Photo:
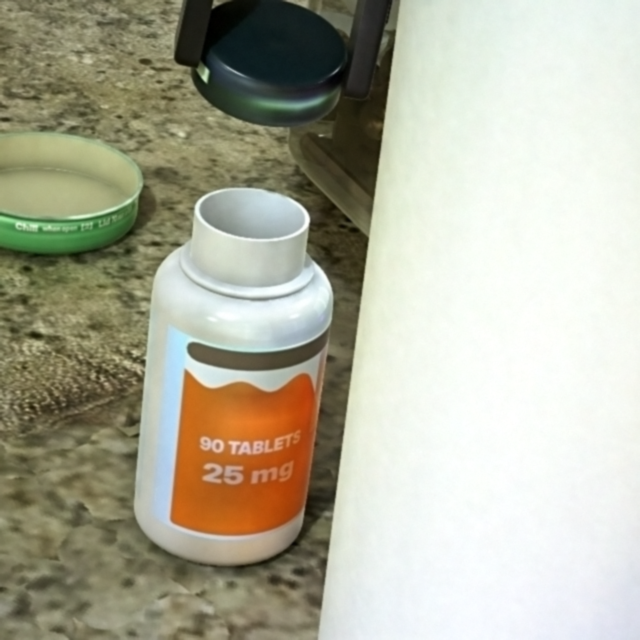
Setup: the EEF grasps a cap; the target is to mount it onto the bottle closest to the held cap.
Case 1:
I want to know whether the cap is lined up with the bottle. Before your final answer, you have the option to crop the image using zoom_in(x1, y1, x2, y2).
zoom_in(60, 0, 430, 370)
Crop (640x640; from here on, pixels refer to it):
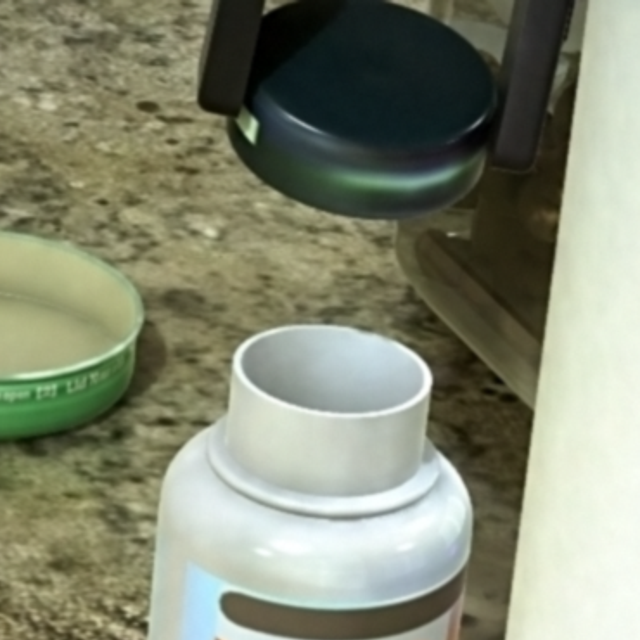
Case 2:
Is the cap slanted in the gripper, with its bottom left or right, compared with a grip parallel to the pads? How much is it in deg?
Right, 2°
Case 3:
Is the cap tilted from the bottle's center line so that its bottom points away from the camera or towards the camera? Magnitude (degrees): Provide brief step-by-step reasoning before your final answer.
Bottom at x=354, y=139
10 mm back along its center line: x=366, y=86
If it were straight, that would be at x=361, y=79
The difference has a component of 5.6 px towards the camera
At about 2.49 px/mm, that's 5.6 / 2.49 = 2.2 mm
Its upper end leans asin(2.2 / 10) = 13° that way, so its bottom points away from the camera
So: Away, 13°
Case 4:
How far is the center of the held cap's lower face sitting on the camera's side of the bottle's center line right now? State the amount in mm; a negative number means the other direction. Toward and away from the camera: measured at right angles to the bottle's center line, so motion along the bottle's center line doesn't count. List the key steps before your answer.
Bottom at x=354, y=139, bottle at x=332, y=369
Gap along the axis ≈ 38.1 mm
Pushed straight on, it lands at x=330, y=360
Its miss has a component of 9.0 px away from the camera
Scale that way ≈ 2.85 px/mm
Offset = 9.0 / 2.85 = 3.2 mm
So: -3.2
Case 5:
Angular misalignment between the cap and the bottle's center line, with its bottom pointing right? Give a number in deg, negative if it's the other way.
-4
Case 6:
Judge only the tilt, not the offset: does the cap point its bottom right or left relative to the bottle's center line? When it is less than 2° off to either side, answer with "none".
Left
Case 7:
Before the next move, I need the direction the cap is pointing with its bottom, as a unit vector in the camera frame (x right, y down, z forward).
[-0.19, 0.72, 0.67]
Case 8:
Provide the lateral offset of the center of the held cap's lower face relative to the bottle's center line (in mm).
3.2 mm
